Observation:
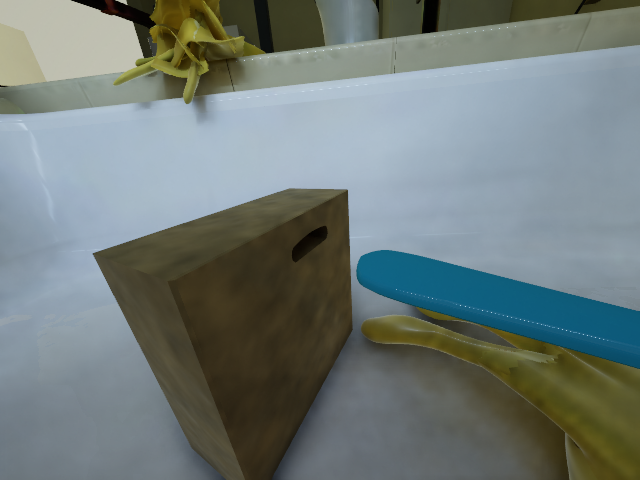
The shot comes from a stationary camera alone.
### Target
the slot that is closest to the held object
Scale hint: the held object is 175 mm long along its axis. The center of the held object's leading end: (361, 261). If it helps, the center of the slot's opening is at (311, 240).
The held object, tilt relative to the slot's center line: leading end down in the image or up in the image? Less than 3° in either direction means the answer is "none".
Up

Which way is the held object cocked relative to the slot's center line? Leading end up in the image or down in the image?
Up

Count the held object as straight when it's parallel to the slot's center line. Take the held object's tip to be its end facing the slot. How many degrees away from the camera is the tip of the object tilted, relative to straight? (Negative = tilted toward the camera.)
7°

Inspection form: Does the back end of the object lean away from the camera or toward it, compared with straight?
The back end leans 7° toward the camera.

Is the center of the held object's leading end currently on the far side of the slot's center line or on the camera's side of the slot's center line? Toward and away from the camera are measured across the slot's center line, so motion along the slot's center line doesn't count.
Far side

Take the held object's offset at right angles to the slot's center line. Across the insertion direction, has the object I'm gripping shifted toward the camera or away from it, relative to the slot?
It has shifted away from the camera.

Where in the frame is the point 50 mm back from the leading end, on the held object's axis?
(566, 314)

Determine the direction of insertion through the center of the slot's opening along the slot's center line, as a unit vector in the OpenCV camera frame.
[-0.87, -0.12, 0.47]

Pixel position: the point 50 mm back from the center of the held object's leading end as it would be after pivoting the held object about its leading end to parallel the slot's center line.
(558, 296)

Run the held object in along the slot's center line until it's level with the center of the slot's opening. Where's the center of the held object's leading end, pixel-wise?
(318, 254)
